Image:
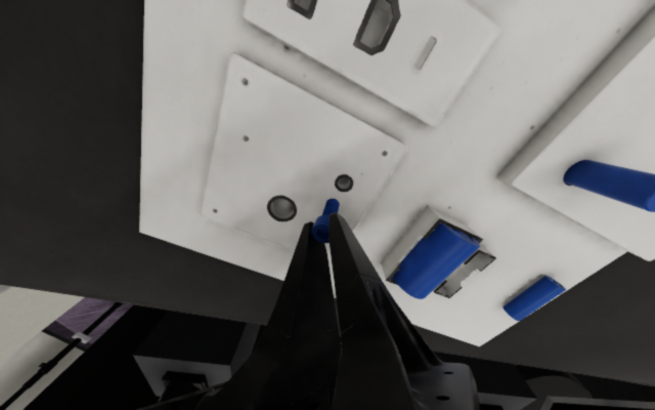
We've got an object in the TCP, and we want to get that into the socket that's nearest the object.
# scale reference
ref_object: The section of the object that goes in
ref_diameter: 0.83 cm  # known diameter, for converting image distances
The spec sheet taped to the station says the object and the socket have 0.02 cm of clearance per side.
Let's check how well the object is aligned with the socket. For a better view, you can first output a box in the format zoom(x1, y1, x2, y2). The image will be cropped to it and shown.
zoom(270, 150, 380, 260)
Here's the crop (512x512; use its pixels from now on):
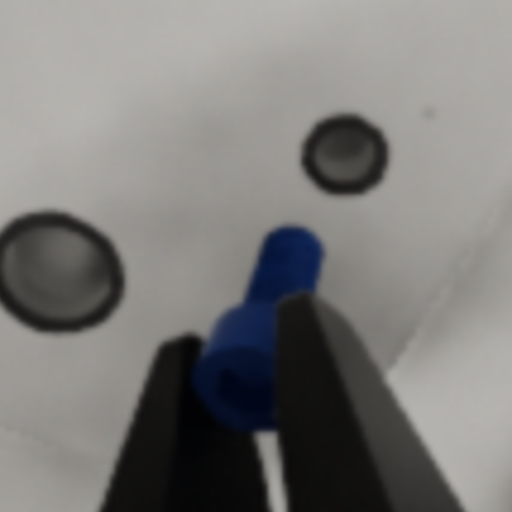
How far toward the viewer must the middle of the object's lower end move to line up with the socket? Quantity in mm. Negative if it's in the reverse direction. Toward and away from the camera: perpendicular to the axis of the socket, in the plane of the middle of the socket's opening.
+6
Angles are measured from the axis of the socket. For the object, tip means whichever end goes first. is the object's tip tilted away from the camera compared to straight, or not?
no
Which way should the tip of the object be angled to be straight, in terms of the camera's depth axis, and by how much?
Away from the camera, 6°
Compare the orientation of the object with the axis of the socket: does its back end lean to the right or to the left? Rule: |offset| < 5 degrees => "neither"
left
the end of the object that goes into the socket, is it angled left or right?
right
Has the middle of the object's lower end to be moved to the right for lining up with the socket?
yes
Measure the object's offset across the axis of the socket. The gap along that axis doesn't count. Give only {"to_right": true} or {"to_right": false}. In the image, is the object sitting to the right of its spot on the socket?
{"to_right": false}
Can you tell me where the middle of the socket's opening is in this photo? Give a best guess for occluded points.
[345, 156]
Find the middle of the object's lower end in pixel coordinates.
[293, 248]
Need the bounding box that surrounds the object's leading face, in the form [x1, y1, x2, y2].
[263, 222, 324, 273]
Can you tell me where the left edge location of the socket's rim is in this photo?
[314, 159]
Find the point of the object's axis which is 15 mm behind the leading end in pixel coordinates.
[273, 315]
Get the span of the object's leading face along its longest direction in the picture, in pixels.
62
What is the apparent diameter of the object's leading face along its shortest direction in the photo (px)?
50
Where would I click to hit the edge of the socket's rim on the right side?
[375, 154]
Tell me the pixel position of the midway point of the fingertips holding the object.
[249, 332]
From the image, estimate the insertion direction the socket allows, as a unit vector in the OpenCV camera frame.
[0.02, -0.46, 0.89]
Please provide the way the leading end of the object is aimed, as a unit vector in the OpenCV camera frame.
[0.18, -0.55, 0.82]
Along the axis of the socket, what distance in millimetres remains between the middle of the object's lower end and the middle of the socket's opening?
16 mm
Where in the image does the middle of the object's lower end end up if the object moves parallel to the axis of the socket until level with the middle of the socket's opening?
[293, 200]
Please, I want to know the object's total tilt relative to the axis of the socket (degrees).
11
